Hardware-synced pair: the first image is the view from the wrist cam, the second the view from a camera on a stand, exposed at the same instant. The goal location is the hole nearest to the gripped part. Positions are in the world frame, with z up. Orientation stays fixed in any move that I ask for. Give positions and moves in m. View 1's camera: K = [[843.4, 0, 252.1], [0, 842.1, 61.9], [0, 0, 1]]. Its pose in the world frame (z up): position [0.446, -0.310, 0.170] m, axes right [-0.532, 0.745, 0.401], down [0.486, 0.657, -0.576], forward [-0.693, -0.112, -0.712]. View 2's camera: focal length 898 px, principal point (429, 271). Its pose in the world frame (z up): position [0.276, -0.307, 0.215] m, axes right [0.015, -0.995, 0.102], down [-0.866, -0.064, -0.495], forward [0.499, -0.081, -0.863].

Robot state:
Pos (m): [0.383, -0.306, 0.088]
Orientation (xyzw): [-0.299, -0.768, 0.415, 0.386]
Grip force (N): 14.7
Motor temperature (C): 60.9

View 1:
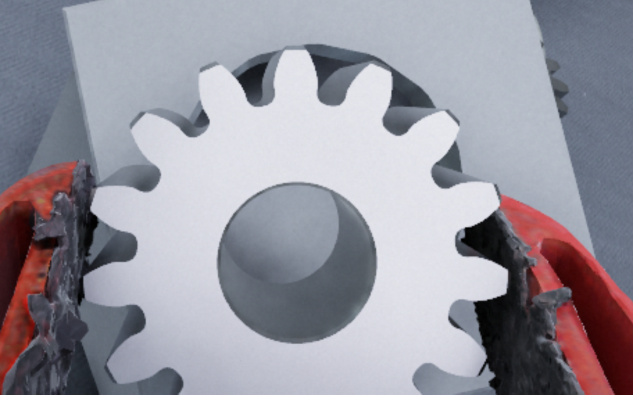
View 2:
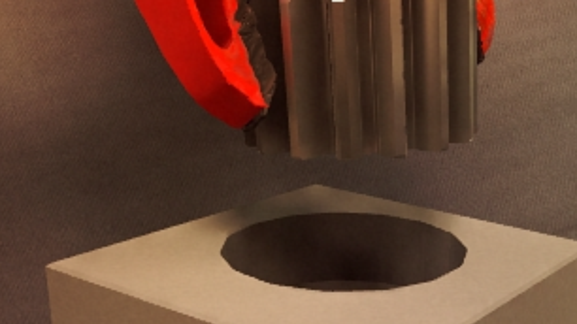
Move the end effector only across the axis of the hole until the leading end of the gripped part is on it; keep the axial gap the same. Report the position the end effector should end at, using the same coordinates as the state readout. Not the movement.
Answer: [0.378, -0.303, 0.092]
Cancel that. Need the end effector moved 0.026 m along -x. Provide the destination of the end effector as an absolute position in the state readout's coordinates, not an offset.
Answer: [0.357, -0.306, 0.088]
